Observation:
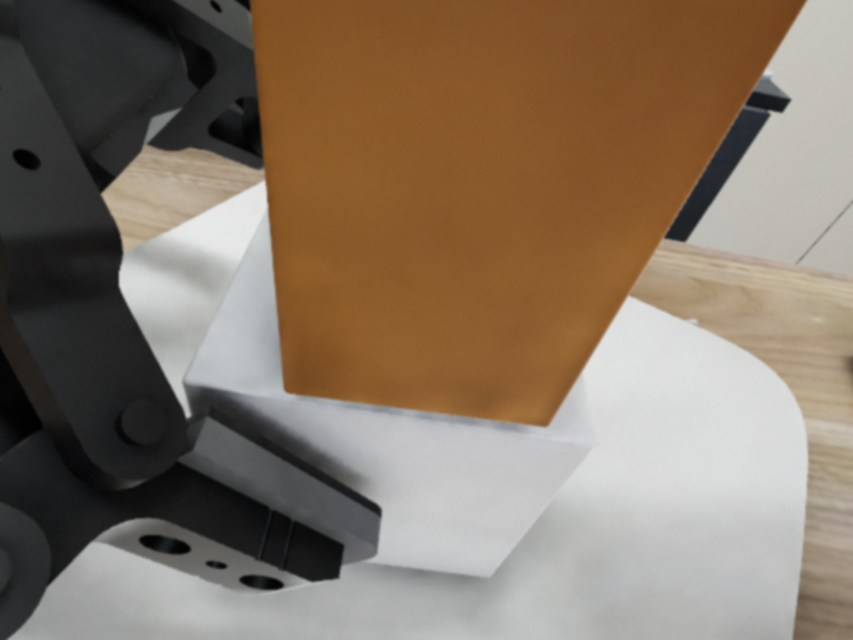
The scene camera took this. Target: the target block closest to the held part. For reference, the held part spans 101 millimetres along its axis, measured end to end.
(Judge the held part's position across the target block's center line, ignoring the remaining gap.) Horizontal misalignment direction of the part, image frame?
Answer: right
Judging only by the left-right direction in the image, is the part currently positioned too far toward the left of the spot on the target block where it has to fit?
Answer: No
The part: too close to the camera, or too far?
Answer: Too close
